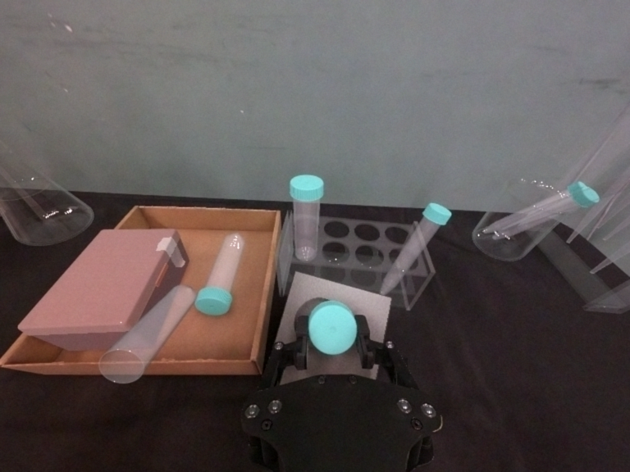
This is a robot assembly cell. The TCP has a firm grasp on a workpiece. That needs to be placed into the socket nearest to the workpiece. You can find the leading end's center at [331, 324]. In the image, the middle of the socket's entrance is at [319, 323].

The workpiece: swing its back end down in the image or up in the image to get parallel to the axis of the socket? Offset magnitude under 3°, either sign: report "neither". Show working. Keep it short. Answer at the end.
Leading end at [331, 324]
10 mm back along its center line: [332, 328]
If it were straight, that would be at [332, 326]
The difference has a component of 1.9 px down in the image
At about 1.5 px/mm, that's 1.9 / 1.5 = 1.3 mm
Its back end leans asin(1.3 / 10) = 7° that way, so its leading end points up in the image
So: Up
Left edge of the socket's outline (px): [294, 323]
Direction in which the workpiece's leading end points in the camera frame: [0.00, 0.09, 1.00]
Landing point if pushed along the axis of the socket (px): [330, 322]
